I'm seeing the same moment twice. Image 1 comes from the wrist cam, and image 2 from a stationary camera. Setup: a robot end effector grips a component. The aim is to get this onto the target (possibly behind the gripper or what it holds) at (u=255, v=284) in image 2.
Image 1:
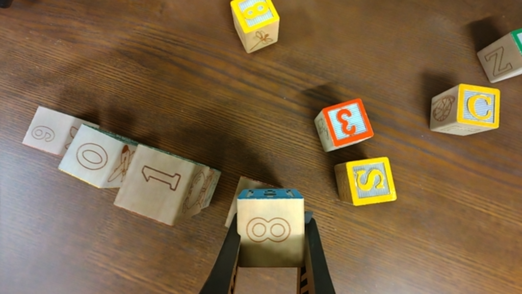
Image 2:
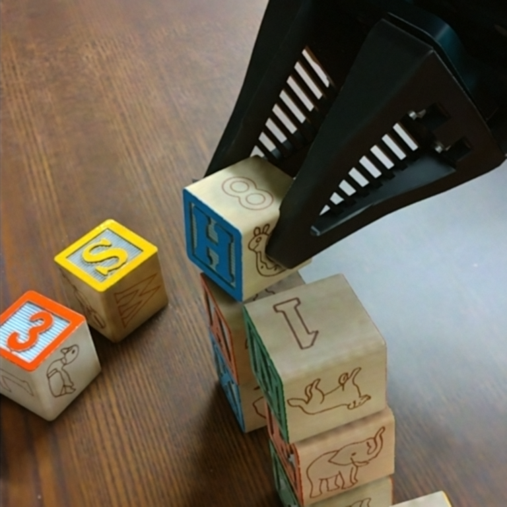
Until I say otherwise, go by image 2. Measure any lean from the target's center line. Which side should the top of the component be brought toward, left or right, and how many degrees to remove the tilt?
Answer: Left, 5.4°

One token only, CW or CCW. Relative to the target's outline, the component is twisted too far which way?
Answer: CCW

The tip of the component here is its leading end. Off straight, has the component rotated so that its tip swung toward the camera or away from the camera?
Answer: Toward the camera

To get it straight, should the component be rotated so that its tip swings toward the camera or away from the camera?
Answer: Away from the camera

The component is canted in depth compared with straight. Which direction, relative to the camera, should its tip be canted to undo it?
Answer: Away from the camera

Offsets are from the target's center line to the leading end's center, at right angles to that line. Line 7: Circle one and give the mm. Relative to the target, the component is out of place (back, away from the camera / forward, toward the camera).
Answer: Back, away from the camera, 8 mm

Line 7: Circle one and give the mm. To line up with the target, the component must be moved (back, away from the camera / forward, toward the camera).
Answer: Forward, toward the camera, 8 mm

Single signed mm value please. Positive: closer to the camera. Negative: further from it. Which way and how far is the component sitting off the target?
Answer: -8

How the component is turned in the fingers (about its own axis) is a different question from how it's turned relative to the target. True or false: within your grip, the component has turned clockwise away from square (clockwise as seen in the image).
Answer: False

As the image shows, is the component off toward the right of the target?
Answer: No

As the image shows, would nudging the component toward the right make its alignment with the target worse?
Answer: No
